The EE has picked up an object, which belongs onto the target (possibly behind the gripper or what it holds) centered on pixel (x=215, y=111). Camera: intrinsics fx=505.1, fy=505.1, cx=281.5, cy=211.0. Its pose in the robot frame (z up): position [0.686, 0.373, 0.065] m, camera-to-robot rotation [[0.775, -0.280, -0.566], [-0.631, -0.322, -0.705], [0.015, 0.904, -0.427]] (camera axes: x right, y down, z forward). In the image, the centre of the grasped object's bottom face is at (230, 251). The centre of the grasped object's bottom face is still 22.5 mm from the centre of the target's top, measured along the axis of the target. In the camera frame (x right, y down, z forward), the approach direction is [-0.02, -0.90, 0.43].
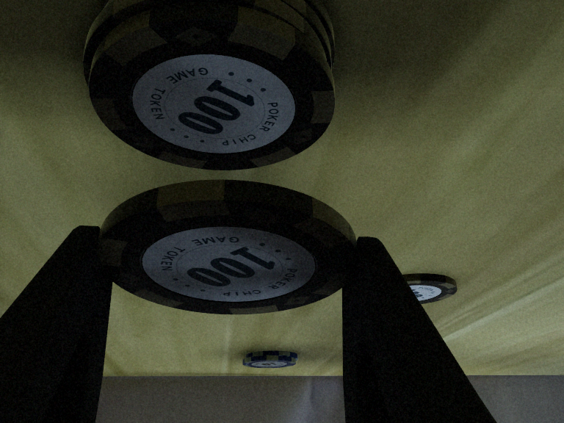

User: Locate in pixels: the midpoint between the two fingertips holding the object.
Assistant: (231, 249)
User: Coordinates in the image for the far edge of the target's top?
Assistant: (214, 171)
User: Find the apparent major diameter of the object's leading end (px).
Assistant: 256
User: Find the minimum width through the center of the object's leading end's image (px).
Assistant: 120
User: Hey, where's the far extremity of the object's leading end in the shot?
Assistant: (226, 298)
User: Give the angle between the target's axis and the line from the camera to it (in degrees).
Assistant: 54
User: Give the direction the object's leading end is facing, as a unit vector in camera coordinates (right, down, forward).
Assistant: [-0.01, -0.85, 0.53]
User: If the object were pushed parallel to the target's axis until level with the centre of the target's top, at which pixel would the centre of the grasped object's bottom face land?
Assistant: (234, 133)
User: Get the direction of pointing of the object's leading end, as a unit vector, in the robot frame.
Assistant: [-0.07, -0.09, -0.99]
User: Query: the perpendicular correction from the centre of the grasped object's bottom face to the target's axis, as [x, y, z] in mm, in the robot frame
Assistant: [2.2, 6.9, 0.0]
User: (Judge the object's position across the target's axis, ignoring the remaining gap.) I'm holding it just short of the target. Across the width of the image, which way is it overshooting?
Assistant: To the right.
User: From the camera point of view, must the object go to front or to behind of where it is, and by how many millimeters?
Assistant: To front, 6 mm
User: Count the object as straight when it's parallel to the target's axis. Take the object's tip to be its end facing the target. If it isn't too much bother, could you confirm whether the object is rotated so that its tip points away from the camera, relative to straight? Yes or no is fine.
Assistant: Yes
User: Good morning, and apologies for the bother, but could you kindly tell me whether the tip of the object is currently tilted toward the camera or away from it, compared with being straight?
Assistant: Away
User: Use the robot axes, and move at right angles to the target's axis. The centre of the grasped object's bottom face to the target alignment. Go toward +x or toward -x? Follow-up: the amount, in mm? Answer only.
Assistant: 2 mm +x
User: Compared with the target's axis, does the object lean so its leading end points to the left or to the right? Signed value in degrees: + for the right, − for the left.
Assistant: 1
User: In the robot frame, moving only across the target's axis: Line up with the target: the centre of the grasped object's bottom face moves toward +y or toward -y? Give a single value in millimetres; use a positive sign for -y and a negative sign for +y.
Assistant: -7
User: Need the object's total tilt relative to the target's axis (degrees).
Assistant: 7
